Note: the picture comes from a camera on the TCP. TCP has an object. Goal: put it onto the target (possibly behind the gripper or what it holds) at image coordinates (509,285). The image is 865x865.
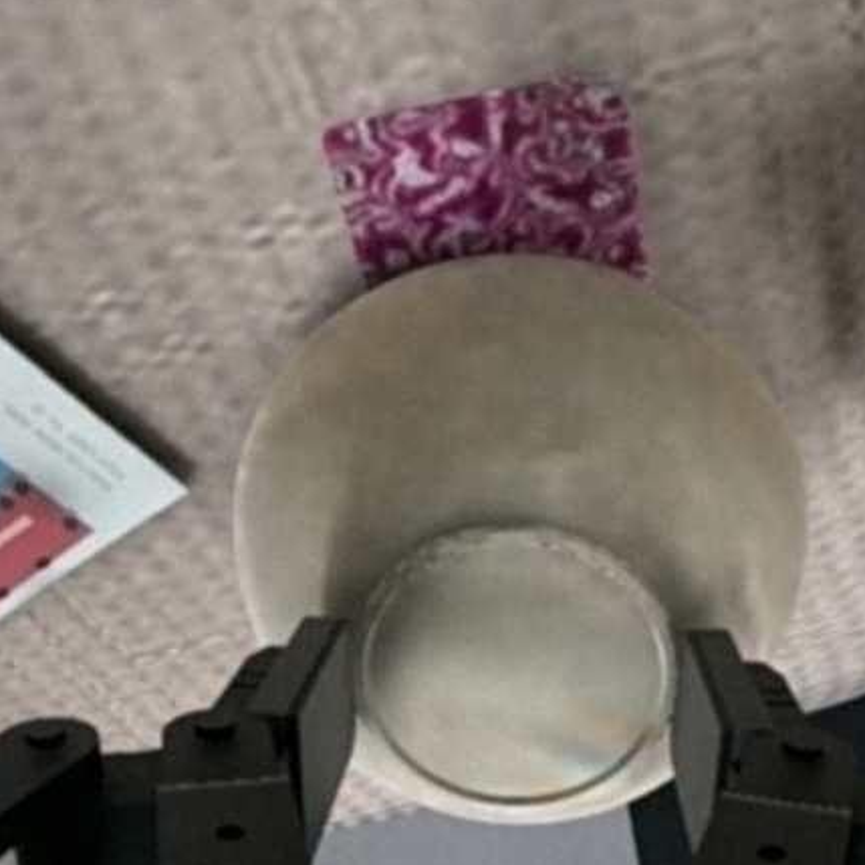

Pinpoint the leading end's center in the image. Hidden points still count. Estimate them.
[520, 541]
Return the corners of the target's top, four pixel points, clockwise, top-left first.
[314, 130], [622, 65], [665, 413], [420, 462]
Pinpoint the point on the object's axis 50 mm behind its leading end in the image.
[516, 653]
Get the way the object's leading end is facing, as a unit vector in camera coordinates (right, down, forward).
[0.04, -0.29, 0.96]
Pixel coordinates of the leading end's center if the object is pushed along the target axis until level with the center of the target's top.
[501, 406]
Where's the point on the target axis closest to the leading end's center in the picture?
[533, 415]
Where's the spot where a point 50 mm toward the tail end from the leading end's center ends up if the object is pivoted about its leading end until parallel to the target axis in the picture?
[551, 756]
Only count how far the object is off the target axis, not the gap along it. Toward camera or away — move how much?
32.4 mm toward the camera.
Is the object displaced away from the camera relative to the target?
Yes
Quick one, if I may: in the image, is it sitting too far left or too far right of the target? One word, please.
left
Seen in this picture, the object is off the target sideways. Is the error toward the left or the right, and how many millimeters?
Toward the left, 5.9 mm
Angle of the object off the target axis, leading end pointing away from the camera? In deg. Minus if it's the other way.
27
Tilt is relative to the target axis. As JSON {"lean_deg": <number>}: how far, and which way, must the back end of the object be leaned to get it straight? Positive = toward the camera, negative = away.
{"lean_deg": -27}
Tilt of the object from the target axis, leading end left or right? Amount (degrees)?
right, 3°
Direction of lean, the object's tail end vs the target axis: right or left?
left
